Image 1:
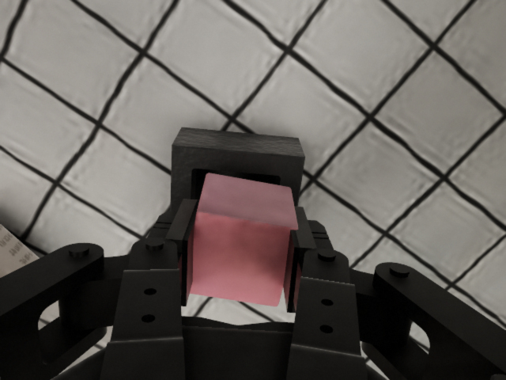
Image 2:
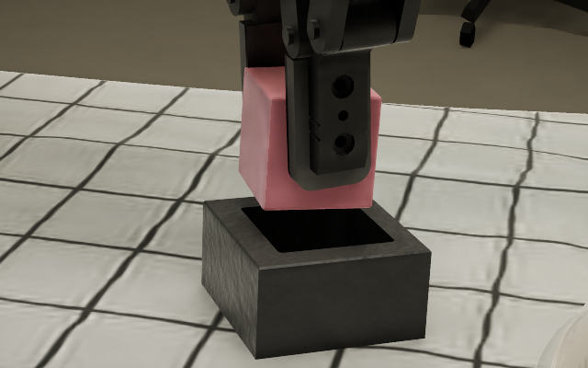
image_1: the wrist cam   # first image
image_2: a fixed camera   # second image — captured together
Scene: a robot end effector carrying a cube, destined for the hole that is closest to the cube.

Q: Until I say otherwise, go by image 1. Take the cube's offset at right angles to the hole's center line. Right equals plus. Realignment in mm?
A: -4 mm
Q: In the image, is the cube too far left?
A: No
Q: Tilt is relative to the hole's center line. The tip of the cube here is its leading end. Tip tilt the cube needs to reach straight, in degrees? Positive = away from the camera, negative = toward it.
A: +1.7°
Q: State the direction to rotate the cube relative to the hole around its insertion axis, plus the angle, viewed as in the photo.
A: counterclockwise, 5.4°
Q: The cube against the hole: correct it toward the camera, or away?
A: away
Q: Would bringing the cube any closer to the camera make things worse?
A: Yes
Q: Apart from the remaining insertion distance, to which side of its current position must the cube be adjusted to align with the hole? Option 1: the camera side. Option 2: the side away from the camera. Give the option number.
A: 2
